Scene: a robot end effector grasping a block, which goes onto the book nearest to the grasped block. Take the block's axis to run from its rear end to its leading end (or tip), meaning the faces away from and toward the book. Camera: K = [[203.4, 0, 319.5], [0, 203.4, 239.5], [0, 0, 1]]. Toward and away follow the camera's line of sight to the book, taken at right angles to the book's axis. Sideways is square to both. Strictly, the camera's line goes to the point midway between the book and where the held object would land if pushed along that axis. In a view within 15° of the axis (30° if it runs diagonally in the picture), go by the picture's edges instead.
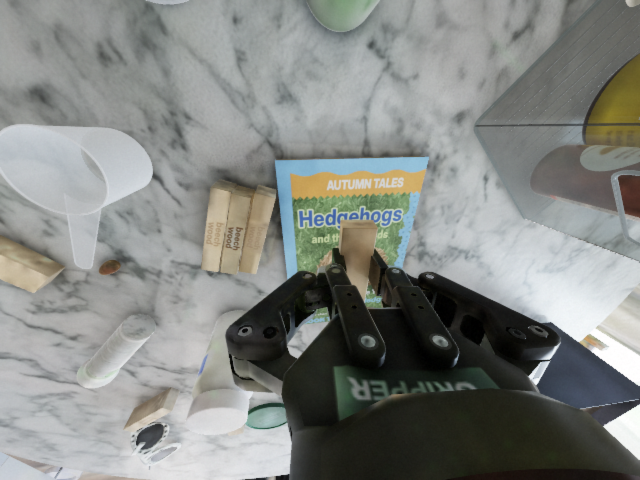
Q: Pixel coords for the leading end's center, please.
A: x=351, y=260
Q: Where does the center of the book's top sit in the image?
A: x=348, y=257
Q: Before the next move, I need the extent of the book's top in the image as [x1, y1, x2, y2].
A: [274, 156, 429, 326]
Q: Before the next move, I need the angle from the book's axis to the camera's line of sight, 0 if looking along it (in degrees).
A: 38
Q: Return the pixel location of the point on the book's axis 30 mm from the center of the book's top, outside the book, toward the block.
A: x=357, y=275
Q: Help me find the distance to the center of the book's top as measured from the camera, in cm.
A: 21.7 cm
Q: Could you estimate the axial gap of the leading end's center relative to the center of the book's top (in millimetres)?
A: 34.6
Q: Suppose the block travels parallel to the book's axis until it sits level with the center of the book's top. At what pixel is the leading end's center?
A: x=341, y=240
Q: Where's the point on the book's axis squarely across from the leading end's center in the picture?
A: x=358, y=278
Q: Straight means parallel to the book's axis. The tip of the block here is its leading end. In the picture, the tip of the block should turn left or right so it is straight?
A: left
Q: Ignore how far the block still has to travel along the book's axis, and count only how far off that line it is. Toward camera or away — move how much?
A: 22.1 mm away from the camera.
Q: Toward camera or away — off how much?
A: 22.1 mm toward the camera.
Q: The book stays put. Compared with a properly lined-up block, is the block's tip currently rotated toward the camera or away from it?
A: The tip is rotated 4° away from the camera.
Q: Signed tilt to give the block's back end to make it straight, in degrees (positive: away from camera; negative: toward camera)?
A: +4°
